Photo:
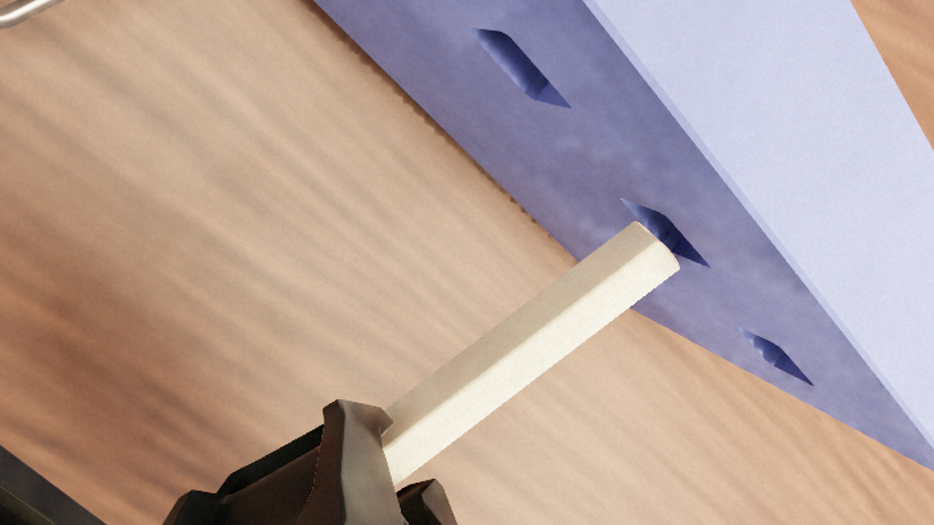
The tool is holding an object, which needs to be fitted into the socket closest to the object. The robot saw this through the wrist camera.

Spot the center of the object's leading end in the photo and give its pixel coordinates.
x=662, y=240

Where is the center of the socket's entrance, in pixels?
x=665, y=232

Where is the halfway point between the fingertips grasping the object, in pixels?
x=327, y=494

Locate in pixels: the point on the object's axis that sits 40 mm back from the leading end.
x=422, y=430

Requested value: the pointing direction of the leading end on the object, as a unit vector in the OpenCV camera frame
[0.79, -0.62, 0.06]

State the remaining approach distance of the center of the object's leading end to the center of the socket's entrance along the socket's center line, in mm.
2.1 mm

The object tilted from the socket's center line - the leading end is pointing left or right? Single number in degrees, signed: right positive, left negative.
13.1

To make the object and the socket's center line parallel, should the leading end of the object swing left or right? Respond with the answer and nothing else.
left

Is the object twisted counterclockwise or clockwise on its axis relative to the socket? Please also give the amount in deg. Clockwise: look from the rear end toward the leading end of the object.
clockwise, 15.0 degrees

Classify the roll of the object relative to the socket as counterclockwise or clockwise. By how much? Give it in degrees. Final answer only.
clockwise, 15.0 degrees

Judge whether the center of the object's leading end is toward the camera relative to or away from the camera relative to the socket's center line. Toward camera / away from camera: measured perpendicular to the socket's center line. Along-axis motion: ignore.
toward
